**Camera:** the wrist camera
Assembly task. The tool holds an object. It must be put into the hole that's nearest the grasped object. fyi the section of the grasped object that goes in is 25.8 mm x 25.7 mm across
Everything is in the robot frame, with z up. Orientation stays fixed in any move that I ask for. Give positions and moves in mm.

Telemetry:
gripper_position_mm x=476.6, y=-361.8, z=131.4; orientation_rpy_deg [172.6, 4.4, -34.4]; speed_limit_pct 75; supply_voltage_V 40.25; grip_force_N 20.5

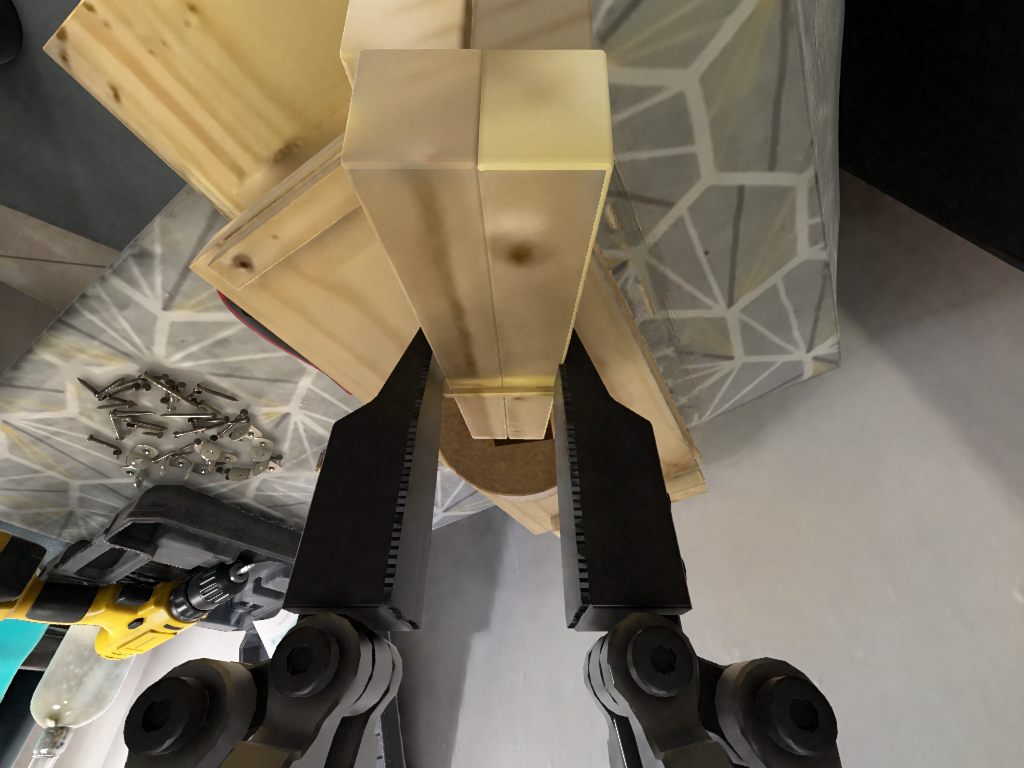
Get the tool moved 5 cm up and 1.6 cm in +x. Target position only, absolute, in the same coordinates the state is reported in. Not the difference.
x=492.6, y=-361.8, z=181.4
